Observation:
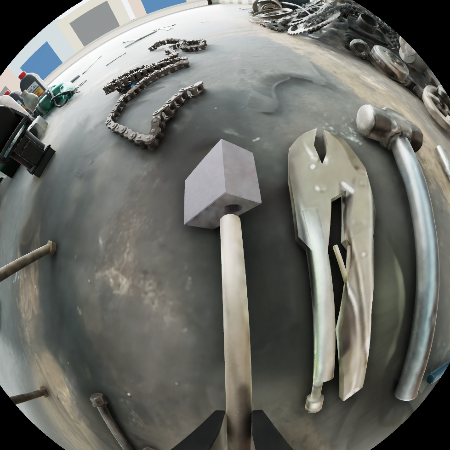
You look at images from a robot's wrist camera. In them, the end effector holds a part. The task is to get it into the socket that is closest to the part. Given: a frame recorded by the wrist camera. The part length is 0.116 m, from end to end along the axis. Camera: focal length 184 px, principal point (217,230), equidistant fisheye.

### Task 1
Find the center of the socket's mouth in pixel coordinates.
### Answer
(232,208)
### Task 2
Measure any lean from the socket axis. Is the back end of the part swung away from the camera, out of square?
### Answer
No
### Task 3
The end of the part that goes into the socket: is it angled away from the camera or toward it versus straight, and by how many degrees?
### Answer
Away from the camera, 13°
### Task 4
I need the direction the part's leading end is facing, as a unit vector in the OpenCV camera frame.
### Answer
[-0.03, -0.86, 0.51]
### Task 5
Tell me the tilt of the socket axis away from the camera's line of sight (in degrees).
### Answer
66
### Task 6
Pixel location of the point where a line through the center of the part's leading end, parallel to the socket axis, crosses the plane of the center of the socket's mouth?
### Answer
(228,203)
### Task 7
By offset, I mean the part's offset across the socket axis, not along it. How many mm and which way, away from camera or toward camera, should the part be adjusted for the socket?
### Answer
7 mm away from the camera.
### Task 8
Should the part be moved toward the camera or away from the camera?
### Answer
away from the camera
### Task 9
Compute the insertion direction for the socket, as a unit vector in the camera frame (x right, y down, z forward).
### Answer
[-0.05, -0.95, 0.29]
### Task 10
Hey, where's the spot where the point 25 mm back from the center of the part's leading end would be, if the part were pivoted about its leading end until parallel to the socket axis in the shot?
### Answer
(233,269)
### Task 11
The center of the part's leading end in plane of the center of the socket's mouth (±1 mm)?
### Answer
no
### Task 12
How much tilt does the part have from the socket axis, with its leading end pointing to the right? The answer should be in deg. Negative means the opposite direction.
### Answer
0
